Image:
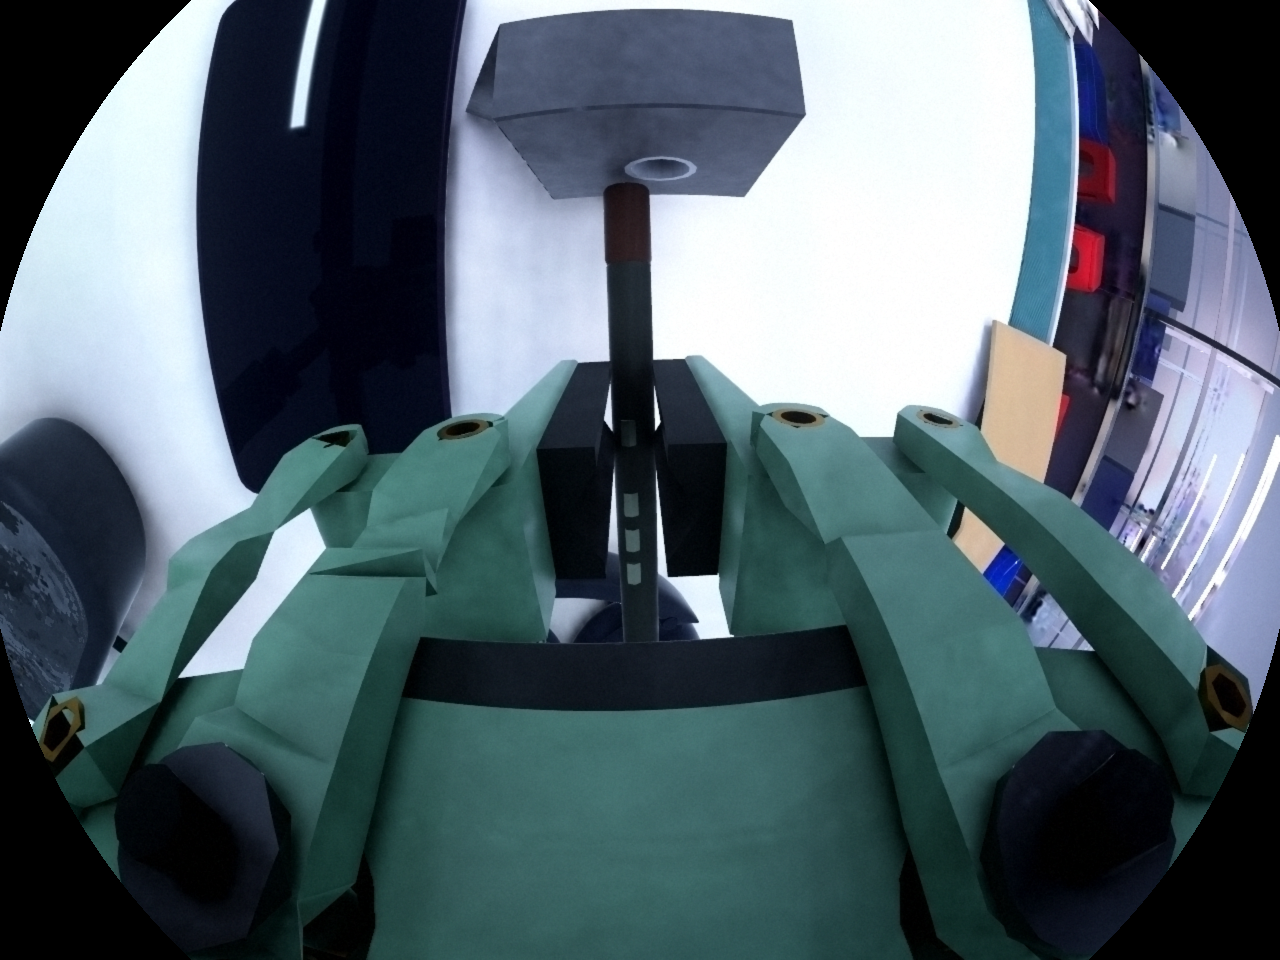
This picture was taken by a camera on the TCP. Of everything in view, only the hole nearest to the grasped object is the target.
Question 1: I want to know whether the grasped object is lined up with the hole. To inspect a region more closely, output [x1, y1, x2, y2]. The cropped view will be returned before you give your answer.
[520, 120, 750, 350]
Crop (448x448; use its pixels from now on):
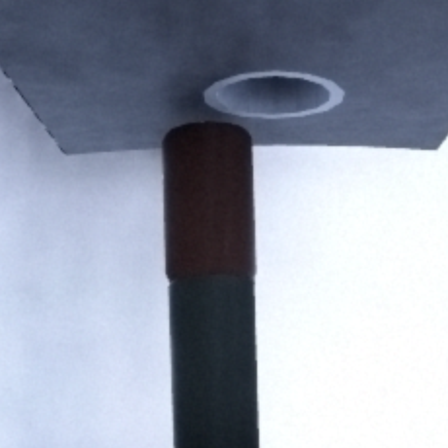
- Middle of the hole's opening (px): [273, 96]
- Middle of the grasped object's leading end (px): [207, 132]
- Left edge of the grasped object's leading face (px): [161, 134]
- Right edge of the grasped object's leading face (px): [252, 130]
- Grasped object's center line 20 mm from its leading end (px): [211, 282]
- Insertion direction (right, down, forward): [-0.02, -0.95, -0.31]
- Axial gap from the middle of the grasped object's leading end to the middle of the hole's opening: 3 mm
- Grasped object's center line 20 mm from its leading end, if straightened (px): [209, 283]
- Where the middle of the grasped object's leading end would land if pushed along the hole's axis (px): [206, 113]
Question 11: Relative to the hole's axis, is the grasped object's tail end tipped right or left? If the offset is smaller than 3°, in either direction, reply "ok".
ok
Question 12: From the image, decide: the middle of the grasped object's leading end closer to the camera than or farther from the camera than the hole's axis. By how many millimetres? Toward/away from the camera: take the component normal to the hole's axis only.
6 mm farther
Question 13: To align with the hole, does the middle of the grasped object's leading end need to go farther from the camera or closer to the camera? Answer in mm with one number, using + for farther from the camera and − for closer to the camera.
-6
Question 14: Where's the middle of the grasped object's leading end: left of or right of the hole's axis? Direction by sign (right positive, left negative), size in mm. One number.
-8
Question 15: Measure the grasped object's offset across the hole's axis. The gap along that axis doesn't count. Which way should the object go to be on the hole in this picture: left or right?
right
